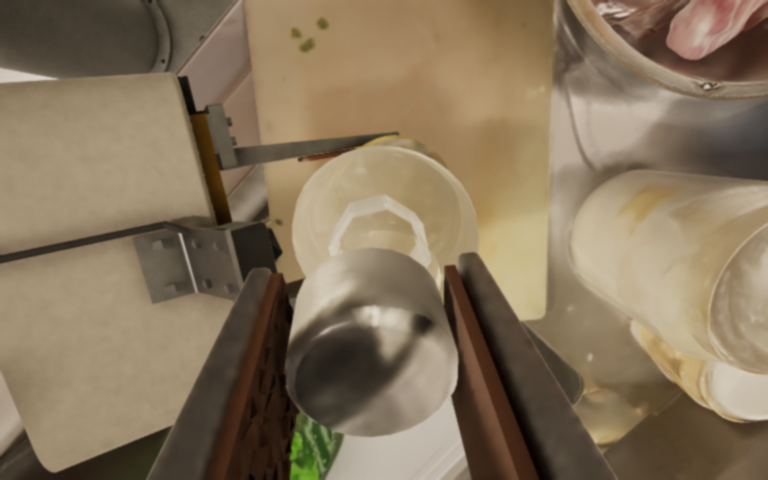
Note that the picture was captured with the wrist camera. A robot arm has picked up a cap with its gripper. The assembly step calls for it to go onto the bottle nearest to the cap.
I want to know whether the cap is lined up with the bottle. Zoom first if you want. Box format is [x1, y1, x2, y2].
[160, 70, 500, 410]
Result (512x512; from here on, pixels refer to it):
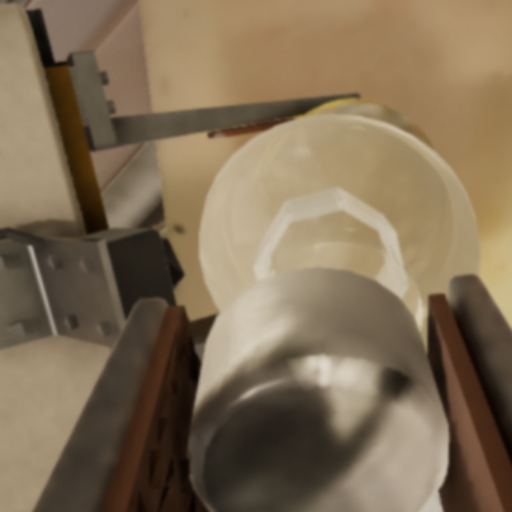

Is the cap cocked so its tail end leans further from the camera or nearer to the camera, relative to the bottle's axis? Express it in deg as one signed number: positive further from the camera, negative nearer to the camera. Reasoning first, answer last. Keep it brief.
If it were straight, the cap would be seen about 23° from end-on
It's seen about 38° from end-on
Its tail end leans 38 - 23 = 15° further from the camera, so its leading end points nearer to the camera
Answer: 15

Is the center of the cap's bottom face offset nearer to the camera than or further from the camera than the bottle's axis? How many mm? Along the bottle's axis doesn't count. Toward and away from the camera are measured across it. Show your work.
Leading end at [315, 361], bottle at [331, 277]
Gap along the axis ≈ 15.2 mm
Pushed straight on, it lands at [313, 324]
Its miss has a component of 44.7 px further from the camera
Scale that way ≈ 6.01 px/mm
Offset = 44.7 / 6.01 = 7.4 mm
Answer: 7.4 mm further
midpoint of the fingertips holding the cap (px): [316, 374]
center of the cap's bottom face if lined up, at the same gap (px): [335, 308]
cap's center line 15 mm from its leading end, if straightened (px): [317, 413]
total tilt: 15 degrees
